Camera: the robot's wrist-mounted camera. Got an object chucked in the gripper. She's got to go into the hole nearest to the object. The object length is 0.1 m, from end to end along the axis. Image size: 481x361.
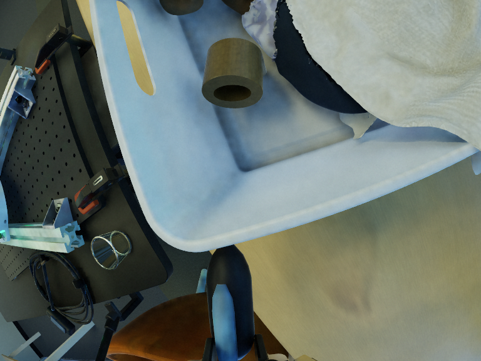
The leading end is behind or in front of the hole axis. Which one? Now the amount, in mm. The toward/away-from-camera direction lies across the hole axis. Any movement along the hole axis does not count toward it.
Behind, 3.0 mm
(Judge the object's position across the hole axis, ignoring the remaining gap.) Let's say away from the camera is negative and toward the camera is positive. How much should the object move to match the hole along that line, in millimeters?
+3.0 mm
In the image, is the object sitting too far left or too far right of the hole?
Right
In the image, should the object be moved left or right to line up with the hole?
Left
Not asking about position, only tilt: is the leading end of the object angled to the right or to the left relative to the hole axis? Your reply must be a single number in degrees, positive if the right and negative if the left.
-6
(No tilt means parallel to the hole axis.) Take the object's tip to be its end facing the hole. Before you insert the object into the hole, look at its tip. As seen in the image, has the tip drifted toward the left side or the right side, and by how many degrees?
The left side, 6 degrees
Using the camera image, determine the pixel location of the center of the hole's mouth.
(232, 93)
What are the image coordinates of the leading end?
(226, 243)
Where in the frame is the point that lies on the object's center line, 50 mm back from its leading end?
(230, 309)
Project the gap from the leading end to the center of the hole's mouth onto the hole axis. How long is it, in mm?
121.0 mm
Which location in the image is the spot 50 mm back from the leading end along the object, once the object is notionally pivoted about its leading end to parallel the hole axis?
(224, 309)
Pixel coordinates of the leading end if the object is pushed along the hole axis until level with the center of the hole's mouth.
(234, 95)
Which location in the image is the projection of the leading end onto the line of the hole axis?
(224, 243)
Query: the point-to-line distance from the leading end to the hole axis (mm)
3.5 mm
